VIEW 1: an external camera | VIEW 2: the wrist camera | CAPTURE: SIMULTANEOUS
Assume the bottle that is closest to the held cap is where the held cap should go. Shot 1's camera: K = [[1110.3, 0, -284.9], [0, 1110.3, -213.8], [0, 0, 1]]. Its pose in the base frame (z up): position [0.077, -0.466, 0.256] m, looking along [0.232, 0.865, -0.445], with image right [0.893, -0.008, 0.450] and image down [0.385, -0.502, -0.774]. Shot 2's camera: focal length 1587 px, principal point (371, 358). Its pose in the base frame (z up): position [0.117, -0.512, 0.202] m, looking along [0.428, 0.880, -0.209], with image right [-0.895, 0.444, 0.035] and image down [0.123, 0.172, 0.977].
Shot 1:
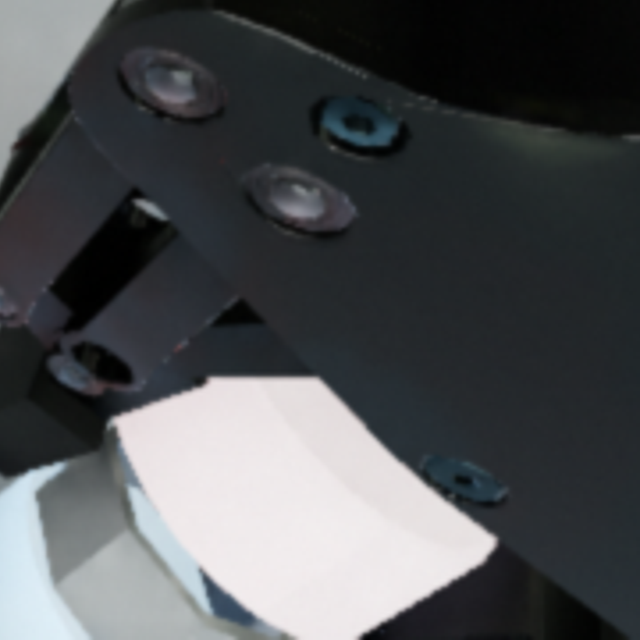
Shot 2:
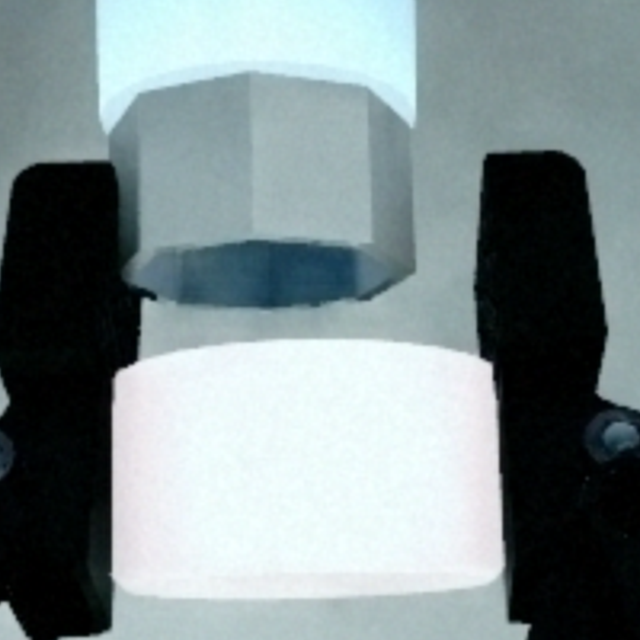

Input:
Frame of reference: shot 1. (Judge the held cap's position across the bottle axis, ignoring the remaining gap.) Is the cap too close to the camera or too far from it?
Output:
Too close
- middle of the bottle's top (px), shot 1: (207, 515)
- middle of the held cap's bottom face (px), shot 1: (237, 464)
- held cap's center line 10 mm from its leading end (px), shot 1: (307, 412)
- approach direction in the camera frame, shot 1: [-0.45, 0.77, 0.44]
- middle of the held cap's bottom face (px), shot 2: (305, 381)
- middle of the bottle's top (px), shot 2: (263, 277)
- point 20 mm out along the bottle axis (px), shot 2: (268, 524)
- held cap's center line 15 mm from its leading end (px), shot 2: (309, 573)
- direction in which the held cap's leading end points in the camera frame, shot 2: [-0.03, -0.98, 0.21]
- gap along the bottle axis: 9.1 mm
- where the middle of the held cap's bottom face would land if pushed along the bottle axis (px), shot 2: (302, 269)
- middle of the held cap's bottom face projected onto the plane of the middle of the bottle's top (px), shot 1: (179, 509)
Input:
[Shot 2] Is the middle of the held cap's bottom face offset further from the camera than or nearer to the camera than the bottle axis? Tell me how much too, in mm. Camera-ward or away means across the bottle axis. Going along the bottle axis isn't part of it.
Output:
nearer, 2.0 mm
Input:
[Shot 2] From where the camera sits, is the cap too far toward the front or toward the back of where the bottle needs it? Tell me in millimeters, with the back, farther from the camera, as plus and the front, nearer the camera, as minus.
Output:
-2.0 mm
